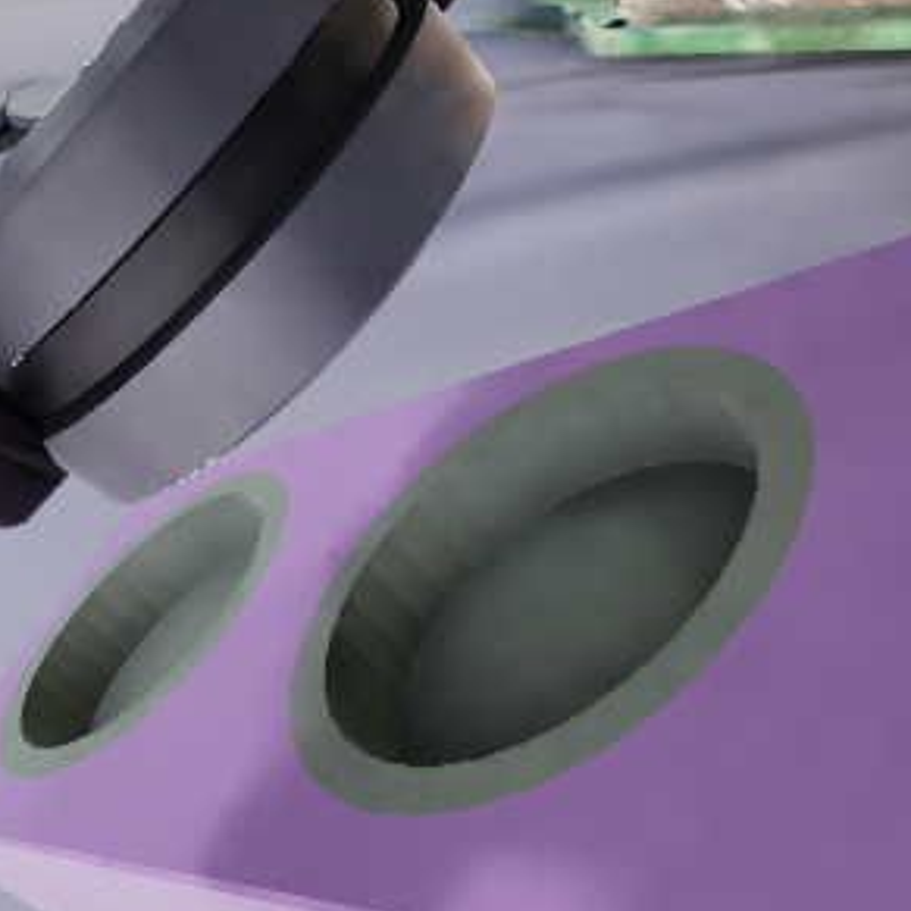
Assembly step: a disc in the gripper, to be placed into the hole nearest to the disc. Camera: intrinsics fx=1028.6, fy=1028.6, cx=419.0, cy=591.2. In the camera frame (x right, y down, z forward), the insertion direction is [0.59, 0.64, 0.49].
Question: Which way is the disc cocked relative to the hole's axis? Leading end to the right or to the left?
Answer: Right

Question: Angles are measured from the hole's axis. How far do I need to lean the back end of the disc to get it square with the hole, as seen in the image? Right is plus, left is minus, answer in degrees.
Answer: 6°

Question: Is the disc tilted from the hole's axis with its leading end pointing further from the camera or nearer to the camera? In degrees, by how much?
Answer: Further, 1°

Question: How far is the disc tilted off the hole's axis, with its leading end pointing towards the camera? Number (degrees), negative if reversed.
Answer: -1

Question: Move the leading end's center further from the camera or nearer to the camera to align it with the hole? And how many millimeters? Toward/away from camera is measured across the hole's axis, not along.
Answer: Further, 2.2 mm

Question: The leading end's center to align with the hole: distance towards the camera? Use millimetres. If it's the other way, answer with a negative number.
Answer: -2.2
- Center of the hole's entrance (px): (518, 553)
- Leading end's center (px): (289, 294)
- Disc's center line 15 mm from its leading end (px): (87, 97)
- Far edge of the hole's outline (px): (447, 470)
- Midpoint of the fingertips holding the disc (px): (143, 168)
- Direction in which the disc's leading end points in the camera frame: [0.66, 0.56, 0.50]
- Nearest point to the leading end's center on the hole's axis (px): (291, 281)
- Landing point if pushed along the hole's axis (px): (522, 570)
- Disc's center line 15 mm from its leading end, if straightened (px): (106, 76)
